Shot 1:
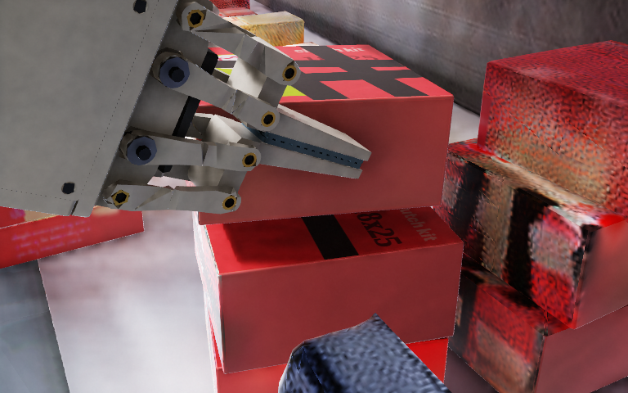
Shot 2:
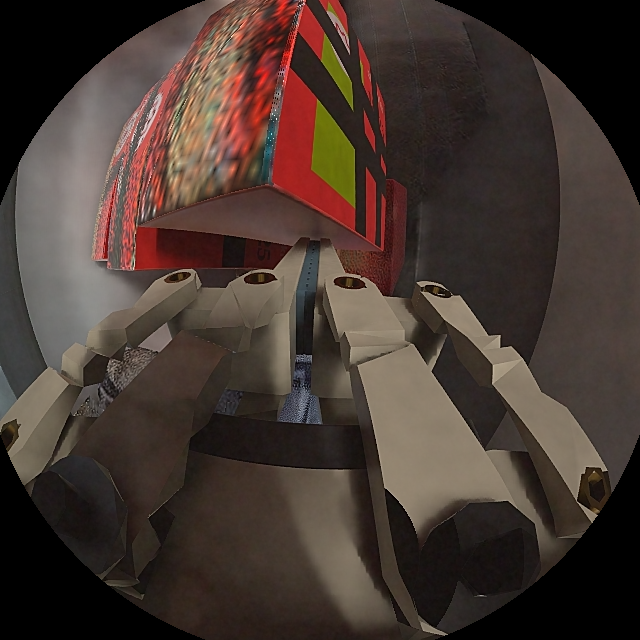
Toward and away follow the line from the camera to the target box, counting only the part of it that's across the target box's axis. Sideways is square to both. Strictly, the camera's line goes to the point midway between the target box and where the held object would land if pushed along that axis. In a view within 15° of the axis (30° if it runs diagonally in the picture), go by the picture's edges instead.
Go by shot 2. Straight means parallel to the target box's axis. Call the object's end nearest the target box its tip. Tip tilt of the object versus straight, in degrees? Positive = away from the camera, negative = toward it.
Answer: -3°
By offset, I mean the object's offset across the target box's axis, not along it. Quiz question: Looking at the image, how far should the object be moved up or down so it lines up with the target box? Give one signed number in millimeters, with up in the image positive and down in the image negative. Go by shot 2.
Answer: -16.5 mm
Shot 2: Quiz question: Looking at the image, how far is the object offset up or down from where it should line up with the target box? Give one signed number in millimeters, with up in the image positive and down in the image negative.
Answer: +16.5 mm
